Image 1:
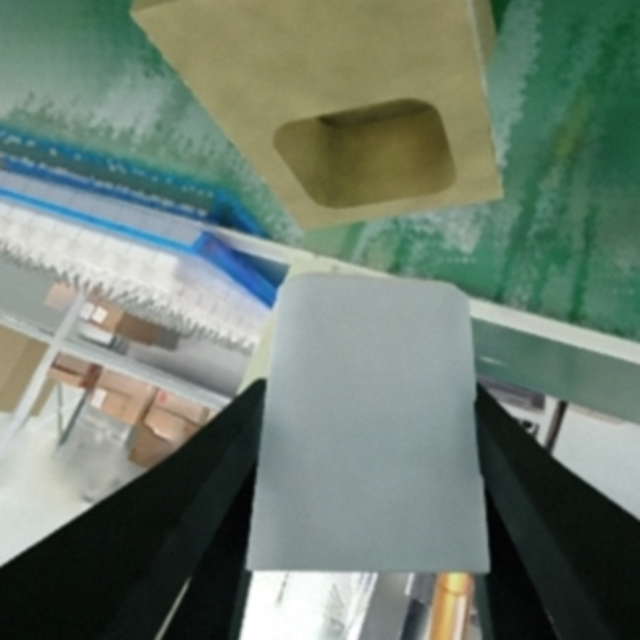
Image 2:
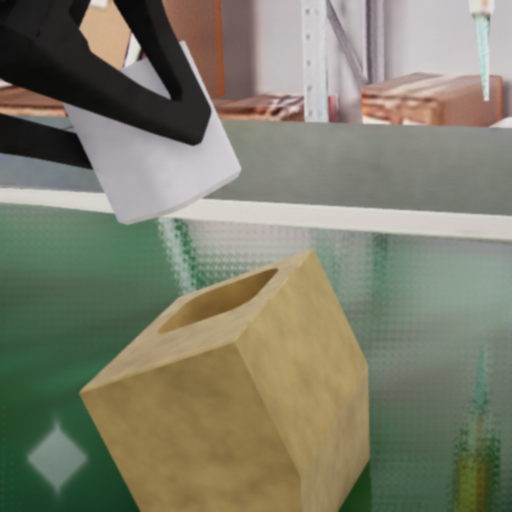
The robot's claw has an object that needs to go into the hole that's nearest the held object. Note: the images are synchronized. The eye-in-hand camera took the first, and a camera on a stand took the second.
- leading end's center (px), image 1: [367, 307]
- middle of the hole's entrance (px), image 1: [369, 160]
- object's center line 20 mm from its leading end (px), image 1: [365, 403]
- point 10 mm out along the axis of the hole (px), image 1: [369, 195]
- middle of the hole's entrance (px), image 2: [218, 300]
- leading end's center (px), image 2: [181, 200]
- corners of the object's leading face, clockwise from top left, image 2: [114, 229], [185, 189], [250, 171], [177, 213]
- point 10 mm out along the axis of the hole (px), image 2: [205, 274]
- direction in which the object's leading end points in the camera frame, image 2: [0.40, 0.90, 0.19]
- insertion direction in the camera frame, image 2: [0.42, 0.89, 0.18]
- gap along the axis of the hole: 35.4 mm
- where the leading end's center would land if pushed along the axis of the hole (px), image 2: [227, 293]
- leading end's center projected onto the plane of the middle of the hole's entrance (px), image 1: [368, 173]
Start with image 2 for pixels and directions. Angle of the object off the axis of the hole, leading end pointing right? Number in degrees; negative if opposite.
-1
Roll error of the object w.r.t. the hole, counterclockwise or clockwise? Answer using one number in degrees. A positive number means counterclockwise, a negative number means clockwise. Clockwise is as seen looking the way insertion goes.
-25
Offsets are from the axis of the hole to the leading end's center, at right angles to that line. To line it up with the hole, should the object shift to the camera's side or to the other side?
the camera's side
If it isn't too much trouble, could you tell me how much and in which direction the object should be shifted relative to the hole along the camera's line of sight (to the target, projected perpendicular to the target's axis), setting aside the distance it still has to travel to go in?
3.3 mm toward the camera
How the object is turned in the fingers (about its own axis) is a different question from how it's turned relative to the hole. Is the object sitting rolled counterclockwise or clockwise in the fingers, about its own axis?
clockwise
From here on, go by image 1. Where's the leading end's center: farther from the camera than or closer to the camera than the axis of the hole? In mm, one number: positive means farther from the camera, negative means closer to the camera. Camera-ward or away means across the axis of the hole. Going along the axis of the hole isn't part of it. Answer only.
5.0
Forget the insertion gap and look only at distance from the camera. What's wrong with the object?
Too far from the camera.
